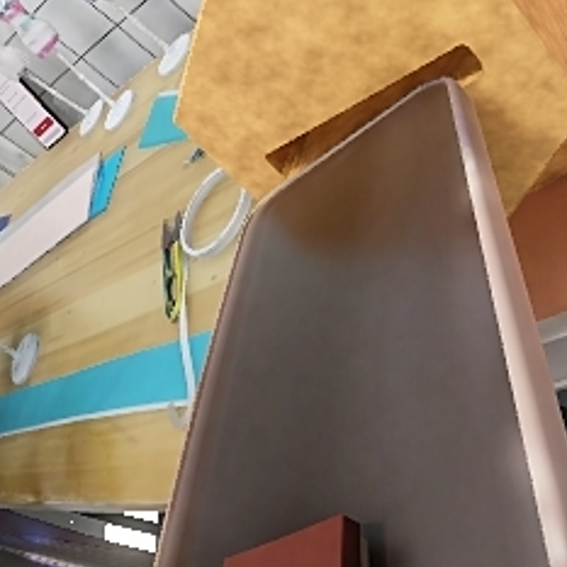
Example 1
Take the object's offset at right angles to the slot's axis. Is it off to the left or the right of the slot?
left
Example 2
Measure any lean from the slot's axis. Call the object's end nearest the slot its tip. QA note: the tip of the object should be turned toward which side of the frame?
Right
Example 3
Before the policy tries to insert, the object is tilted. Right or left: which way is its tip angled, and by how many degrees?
Left, 5 degrees
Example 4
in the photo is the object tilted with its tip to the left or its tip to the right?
left
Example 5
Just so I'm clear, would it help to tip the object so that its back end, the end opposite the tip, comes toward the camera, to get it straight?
No
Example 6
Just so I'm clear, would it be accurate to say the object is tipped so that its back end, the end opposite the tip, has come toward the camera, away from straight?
Yes
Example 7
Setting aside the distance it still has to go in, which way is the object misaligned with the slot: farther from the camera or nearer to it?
Farther
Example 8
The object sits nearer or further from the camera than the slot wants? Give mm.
Further, 6.0 mm.
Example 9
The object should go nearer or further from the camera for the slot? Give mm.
Nearer, 6.0 mm.
